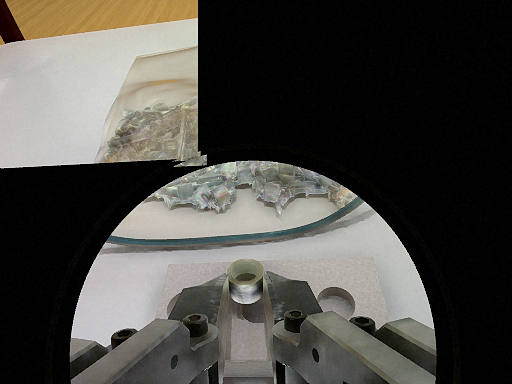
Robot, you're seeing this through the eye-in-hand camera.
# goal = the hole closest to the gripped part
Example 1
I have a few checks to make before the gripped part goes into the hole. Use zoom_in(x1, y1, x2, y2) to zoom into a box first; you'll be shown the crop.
zoom_in(200, 240, 300, 340)
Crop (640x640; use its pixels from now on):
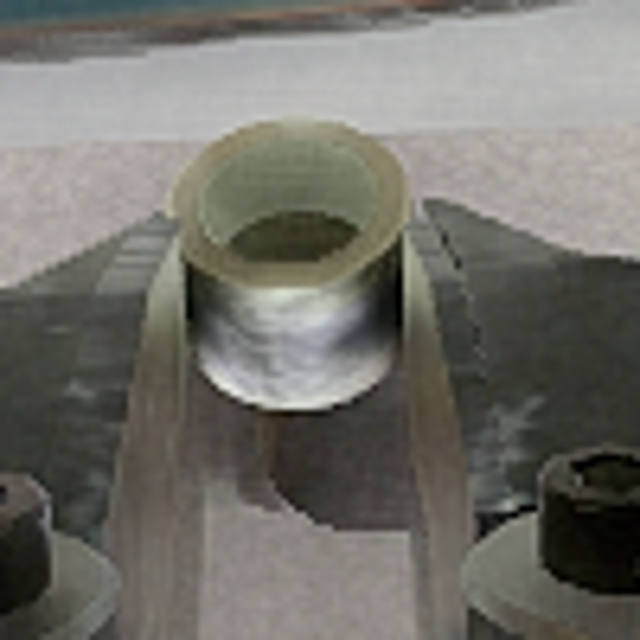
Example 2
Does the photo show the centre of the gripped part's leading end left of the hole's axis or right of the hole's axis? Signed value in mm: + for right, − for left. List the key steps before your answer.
Lower end at (302, 333), hole at (376, 419)
Gap along the axis ≈ 7.1 mm
Pushed straight in, it lands at (315, 391)
Its miss has a component of 53.7 px left
Scale that way ≈ 15.46 px/mm
Offset = 53.7 / 15.46 = 3.5 mm
Final answer: -3.5
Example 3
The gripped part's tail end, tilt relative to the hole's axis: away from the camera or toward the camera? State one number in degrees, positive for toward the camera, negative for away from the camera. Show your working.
If it were straight, the gripped part would be seen about 32° from end-on
It's seen about 43° from end-on
Its tail end leans 43 - 32 = 11° away from the camera, so its lower end points toward the camera
Final answer: -11
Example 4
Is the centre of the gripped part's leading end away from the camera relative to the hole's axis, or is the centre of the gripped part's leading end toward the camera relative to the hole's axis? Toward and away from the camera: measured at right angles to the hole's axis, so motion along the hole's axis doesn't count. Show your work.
Lower end at (302, 333), hole at (376, 419)
Gap along the axis ≈ 7.1 mm
Pushed straight in, it lands at (315, 391)
Its miss has a component of 40.1 px away from the camera
Scale that way ≈ 13.96 px/mm
Offset = 40.1 / 13.96 = 2.9 mm
Final answer: away
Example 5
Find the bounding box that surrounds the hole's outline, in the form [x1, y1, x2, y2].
[257, 312, 496, 533]
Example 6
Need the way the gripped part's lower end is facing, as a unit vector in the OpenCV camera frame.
[0.06, 0.85, 0.52]
